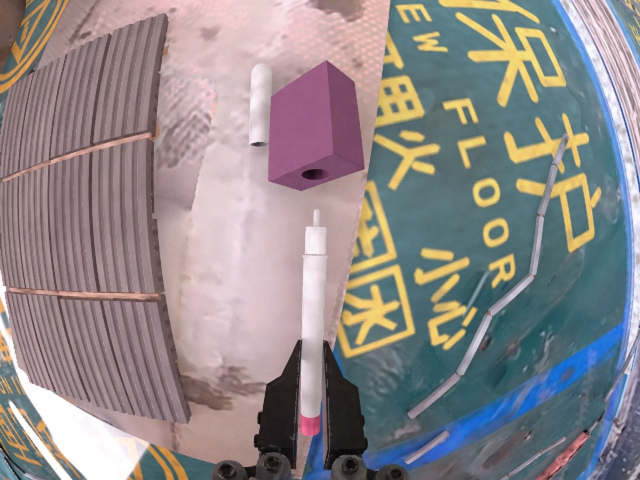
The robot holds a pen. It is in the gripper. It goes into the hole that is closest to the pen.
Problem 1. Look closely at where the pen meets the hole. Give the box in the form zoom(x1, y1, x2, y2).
zoom(220, 130, 400, 310)
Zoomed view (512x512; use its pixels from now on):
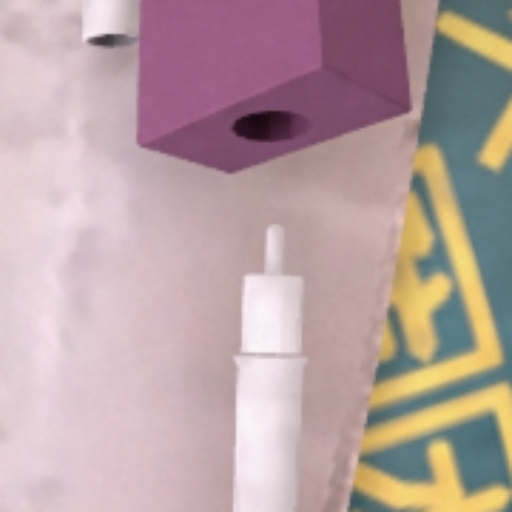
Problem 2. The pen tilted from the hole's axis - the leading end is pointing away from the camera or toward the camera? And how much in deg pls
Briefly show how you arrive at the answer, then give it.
If it were straight, the pen would be seen about 74° from end-on
It's seen about 82° from end-on
Its back end leans 82 - 74 = 8° away from the camera, so its leading end points toward the camera
Final answer: 8° toward
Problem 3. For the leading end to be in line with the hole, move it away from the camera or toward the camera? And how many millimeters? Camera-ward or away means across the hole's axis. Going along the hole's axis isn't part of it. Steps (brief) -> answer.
Leading end at (275, 224), hole at (271, 126)
Gap along the axis ≈ 14.3 mm
Pushed straight in, it lands at (272, 141)
Its miss has a component of 14.5 px away from the camera
Scale that way ≈ 2.33 px/mm
Offset = 14.5 / 2.33 = 6.2 mm
Final answer: 6.2 mm toward
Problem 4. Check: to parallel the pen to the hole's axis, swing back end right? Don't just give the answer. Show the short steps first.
Leading end at (275, 224)
30 mm back along its center line: (269, 411)
If it were straight, that would be at (282, 412)
The difference has a component of 14.0 px left
At about 6.37 px/mm, that's 14.0 / 6.37 = 2.2 mm
Its back end leans asin(2.2 / 30) = 4° that way, so its leading end points right
Final answer: yes
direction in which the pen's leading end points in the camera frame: [0.03, -1.00, 0.02]
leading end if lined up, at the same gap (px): (274, 213)
